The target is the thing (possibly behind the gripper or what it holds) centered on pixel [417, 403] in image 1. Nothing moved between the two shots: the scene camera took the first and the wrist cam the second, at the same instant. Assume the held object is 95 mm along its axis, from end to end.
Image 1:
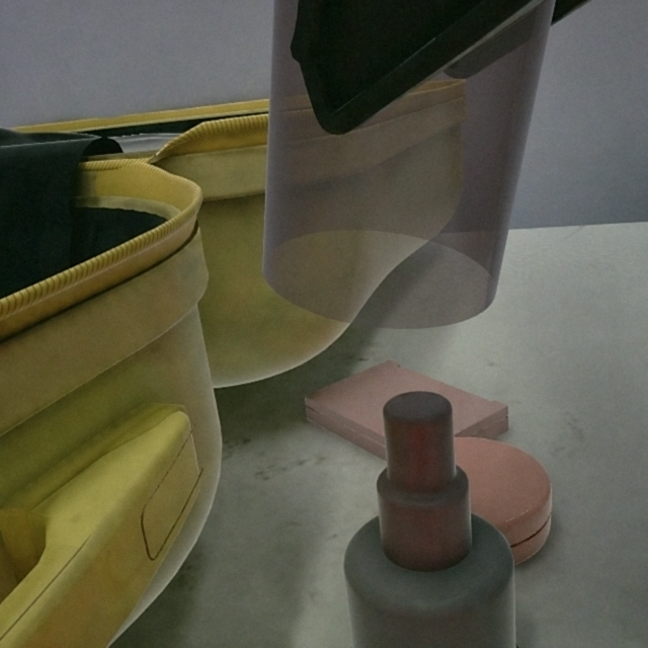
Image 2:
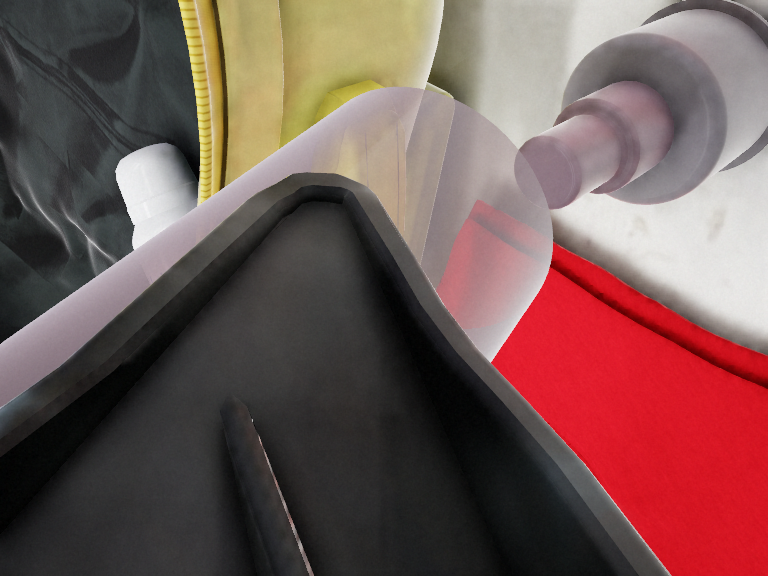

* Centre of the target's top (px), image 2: x=543, y=174
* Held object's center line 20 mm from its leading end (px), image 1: x=389, y=183

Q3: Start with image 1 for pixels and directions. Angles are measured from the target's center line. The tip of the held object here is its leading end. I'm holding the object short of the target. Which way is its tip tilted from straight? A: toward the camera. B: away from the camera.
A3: B

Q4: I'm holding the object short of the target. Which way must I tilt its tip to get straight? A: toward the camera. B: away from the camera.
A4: A
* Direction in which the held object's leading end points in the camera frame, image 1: [-0.07, 0.88, 0.47]
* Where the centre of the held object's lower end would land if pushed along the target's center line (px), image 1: x=389, y=404
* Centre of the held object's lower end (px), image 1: x=378, y=273
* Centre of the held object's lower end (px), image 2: x=423, y=217
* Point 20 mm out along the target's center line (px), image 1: x=411, y=322

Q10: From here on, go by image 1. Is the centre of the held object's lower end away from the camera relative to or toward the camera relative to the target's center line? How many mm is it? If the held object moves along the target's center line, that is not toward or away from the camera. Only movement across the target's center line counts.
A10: 0 mm

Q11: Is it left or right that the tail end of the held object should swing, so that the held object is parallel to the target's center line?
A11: Left

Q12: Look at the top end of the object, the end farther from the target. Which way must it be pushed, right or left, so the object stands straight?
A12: Left
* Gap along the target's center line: 32 mm
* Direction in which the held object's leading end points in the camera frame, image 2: [0.50, -0.54, 0.68]
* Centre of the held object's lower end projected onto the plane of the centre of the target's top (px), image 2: x=518, y=167

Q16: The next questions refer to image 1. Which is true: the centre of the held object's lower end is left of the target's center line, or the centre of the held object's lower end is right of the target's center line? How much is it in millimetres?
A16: Left, 6 mm

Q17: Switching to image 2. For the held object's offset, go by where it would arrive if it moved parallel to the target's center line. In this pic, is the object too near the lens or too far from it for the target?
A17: Too far

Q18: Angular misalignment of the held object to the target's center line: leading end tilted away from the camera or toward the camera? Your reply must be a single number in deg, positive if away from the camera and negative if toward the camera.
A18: 5

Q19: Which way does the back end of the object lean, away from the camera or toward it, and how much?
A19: Toward the camera, 5 degrees.
